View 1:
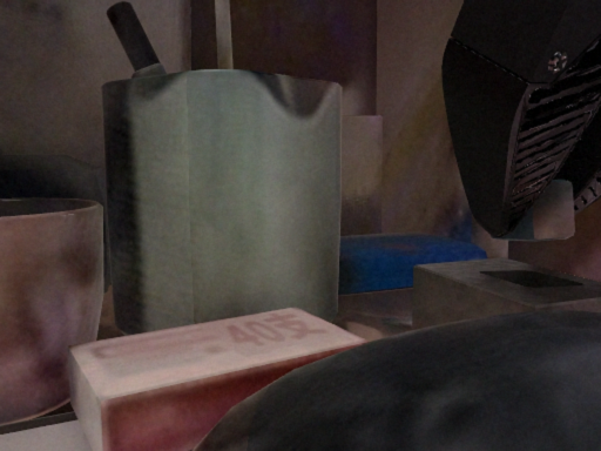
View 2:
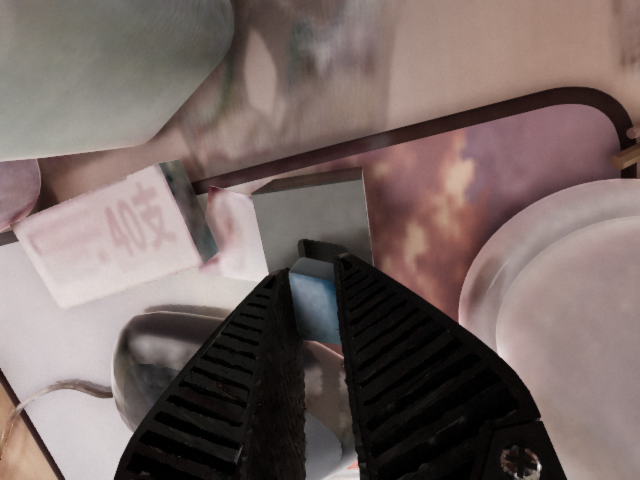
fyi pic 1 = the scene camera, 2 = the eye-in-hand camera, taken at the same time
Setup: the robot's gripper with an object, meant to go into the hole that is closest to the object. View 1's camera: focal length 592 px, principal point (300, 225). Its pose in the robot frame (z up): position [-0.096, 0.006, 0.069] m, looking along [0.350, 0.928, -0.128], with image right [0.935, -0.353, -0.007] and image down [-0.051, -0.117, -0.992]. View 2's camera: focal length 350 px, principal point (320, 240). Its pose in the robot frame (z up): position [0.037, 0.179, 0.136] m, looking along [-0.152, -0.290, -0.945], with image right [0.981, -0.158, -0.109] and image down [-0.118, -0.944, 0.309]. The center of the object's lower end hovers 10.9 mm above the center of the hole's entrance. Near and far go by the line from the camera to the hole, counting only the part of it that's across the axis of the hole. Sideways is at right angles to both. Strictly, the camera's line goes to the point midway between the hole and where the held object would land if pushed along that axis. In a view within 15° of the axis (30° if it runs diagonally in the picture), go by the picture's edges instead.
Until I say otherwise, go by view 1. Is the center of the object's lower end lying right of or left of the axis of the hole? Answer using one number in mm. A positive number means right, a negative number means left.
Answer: 0.0
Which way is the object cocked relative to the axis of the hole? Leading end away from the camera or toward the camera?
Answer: Toward
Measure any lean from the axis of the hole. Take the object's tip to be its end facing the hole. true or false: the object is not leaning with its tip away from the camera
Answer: true
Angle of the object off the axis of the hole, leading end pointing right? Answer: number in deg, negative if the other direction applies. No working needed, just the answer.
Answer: 5
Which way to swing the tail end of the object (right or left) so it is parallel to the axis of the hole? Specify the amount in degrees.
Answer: Right, 5°
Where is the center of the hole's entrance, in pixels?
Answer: (529, 277)
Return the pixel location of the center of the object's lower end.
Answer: (530, 239)
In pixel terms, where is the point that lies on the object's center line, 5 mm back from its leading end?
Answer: (529, 221)
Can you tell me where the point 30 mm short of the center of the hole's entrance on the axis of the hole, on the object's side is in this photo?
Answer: (533, 170)
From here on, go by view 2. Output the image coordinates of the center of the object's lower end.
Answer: (325, 288)
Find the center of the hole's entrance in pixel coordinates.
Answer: (328, 273)
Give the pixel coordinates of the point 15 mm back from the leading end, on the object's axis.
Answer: (317, 308)
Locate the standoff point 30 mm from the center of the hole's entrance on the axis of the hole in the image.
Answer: (317, 323)
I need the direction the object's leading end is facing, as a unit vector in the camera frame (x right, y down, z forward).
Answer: [0.15, -0.20, 0.97]
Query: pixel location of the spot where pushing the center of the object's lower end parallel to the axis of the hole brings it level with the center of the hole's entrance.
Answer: (328, 273)
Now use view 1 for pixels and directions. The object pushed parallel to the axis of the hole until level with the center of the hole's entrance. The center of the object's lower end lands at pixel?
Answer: (529, 277)
